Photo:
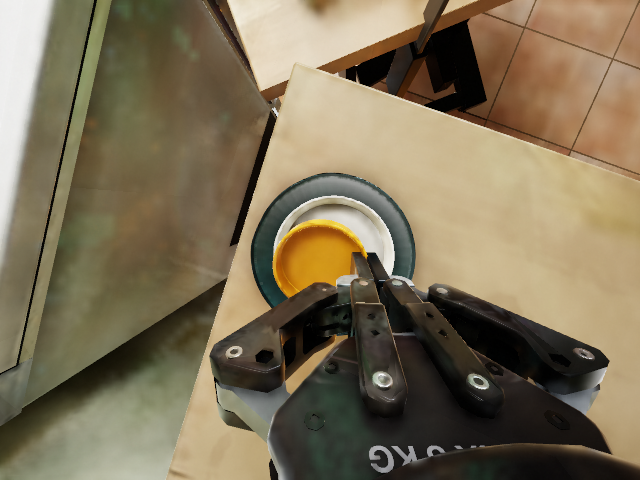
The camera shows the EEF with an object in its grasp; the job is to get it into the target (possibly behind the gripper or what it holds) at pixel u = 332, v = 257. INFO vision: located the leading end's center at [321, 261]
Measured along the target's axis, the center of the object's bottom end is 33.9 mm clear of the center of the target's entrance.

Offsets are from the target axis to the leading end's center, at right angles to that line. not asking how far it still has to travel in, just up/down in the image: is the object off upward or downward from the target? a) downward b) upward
b

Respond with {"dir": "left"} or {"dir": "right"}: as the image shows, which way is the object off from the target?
{"dir": "left"}

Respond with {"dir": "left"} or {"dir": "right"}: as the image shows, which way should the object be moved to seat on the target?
{"dir": "right"}

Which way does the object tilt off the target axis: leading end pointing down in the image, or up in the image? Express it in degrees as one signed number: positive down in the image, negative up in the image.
-12.5

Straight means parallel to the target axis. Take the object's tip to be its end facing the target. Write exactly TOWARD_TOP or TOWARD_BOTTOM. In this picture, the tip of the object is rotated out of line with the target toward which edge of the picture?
TOWARD_TOP

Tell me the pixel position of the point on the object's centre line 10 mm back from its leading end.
[320, 268]

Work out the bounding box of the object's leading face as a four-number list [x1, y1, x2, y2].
[278, 218, 366, 300]

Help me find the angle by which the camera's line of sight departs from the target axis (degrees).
10.7°

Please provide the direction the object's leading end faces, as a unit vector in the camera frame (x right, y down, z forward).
[0.08, -0.33, 0.94]

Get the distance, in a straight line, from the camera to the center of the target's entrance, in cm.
20.9 cm

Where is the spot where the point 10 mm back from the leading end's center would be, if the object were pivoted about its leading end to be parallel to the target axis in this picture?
[320, 264]

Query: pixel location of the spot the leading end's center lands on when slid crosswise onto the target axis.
[332, 266]

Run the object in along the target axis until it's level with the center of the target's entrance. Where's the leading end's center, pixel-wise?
[323, 252]
